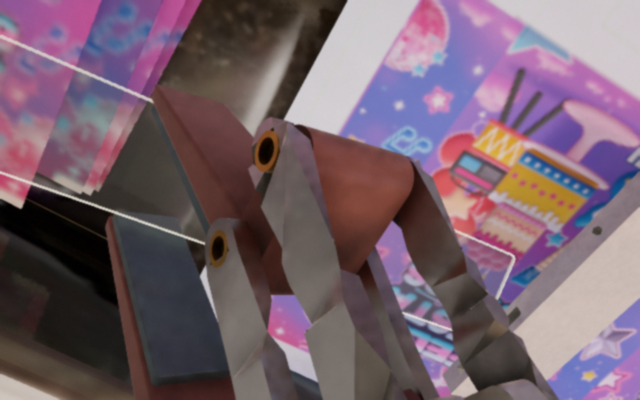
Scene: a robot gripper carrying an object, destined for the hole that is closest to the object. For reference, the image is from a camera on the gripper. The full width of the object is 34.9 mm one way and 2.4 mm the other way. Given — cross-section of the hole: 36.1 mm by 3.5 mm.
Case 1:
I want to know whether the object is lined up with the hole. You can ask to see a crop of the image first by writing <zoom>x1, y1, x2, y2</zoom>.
<zoom>320, 150, 570, 400</zoom>
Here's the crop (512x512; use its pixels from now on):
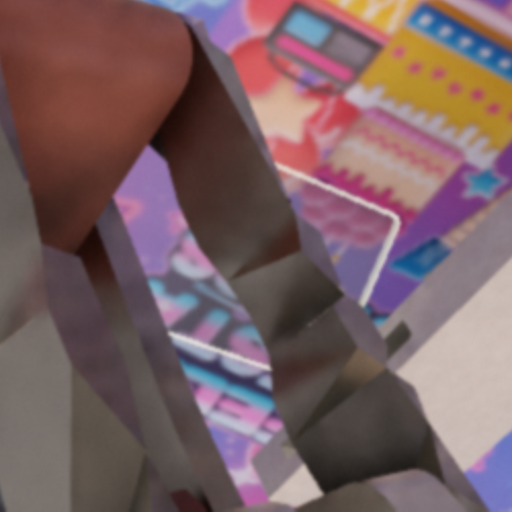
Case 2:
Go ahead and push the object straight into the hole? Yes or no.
No. Swing the object's back end 3 deg down in the image and 7 deg towards the camera, pivoting on its leading end. Twist it 24 deg clockwise, as seen from its back end. Shift the object 16.8 mm down in the image and 2.4 mm away from the camera. Then slide it straight in.
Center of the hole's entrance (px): (343, 392)
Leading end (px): (363, 303)
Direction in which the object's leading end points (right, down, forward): [0.88, 0.36, 0.29]
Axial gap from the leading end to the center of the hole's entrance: 3.2 mm
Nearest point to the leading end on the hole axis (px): (331, 389)
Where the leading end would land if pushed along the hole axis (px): (375, 307)
